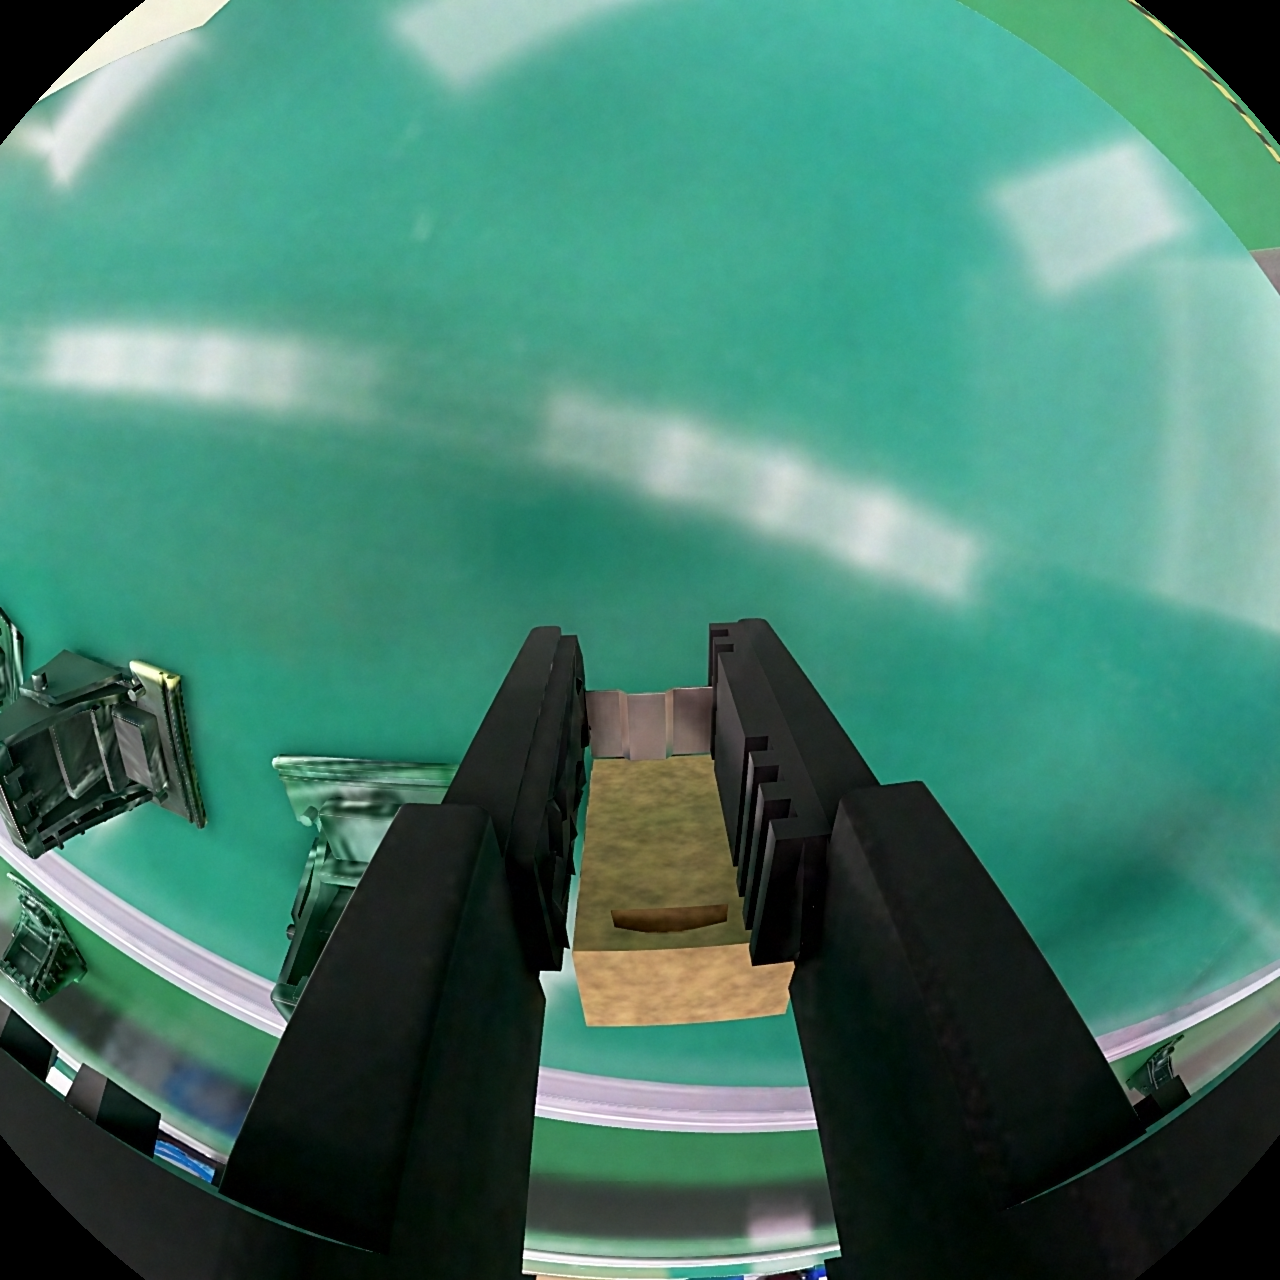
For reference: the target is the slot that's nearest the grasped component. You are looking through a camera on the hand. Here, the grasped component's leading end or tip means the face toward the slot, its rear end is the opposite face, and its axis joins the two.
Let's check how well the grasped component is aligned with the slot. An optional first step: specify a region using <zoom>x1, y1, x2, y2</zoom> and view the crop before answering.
<zoom>400, 490, 850, 940</zoom>
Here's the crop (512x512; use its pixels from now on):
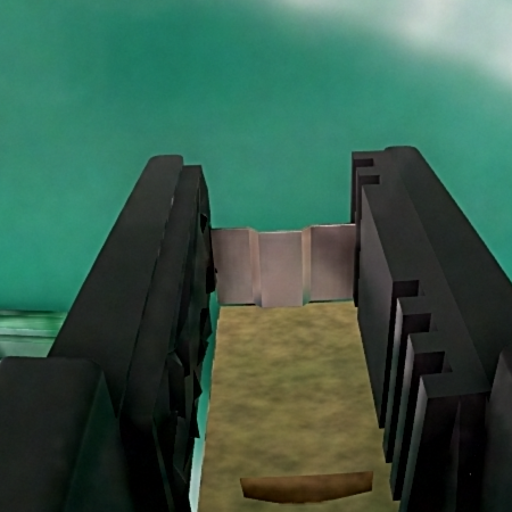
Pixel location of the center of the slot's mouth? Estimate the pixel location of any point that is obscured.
(307, 489)
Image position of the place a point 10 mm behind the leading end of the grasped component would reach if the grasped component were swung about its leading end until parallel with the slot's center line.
(285, 219)
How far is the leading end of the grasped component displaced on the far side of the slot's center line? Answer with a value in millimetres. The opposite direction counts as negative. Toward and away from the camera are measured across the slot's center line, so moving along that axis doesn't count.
-0.2
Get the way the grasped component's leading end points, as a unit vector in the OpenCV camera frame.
[0.03, 0.89, 0.46]
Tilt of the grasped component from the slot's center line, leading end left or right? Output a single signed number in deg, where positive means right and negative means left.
0
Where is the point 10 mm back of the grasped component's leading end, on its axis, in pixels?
(286, 225)
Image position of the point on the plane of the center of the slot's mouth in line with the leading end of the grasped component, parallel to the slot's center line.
(294, 490)
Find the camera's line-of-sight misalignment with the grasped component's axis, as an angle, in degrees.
51°
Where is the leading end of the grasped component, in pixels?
(288, 298)
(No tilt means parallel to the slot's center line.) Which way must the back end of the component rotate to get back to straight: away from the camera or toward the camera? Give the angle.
Away from the camera, 8°
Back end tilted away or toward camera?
toward
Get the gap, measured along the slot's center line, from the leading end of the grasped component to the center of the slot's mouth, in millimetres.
33.1 mm
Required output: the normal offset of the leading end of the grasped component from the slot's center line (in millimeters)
1.9 mm
